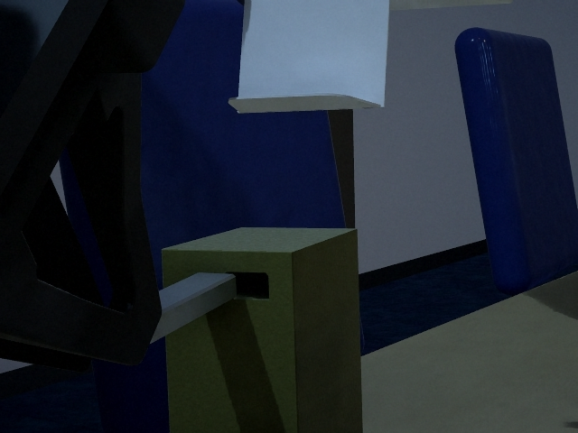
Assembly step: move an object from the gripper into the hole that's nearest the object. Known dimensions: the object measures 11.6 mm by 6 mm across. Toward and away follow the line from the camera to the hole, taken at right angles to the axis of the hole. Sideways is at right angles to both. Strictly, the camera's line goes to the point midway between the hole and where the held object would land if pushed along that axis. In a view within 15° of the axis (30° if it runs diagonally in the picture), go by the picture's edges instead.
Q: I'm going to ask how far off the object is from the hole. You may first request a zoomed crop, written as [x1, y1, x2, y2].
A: [100, 180, 280, 360]
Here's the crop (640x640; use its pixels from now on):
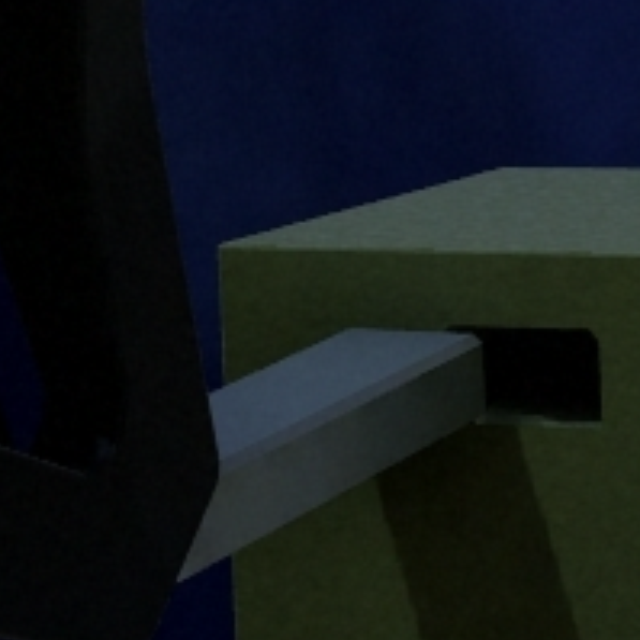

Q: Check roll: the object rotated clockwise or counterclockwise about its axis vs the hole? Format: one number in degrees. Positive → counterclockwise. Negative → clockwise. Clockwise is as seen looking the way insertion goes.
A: -1

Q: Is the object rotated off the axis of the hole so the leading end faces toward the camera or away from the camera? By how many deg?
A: Toward, 2°

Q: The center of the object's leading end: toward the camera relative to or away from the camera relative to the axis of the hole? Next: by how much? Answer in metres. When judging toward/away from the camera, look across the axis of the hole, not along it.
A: Away, 0.008 m

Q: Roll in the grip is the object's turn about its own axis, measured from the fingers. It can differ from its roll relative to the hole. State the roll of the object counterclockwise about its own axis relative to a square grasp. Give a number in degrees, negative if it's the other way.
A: +1

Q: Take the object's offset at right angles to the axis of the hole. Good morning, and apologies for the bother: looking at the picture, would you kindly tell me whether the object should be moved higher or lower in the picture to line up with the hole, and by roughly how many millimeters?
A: Lower, by 3 mm

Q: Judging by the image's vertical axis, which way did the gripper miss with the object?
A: Up

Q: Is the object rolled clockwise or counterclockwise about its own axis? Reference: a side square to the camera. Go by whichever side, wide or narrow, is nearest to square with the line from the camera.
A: Clockwise
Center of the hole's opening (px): (520, 376)
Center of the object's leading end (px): (413, 370)
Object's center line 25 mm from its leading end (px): (251, 452)
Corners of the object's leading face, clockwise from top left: (341, 328), (481, 334), (486, 413), (346, 406)
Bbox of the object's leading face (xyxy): [341, 328, 486, 413]
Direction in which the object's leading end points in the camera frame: [0.38, -0.16, 0.91]
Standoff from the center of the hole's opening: 0.001 m
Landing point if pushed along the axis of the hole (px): (418, 368)
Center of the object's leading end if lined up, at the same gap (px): (514, 378)
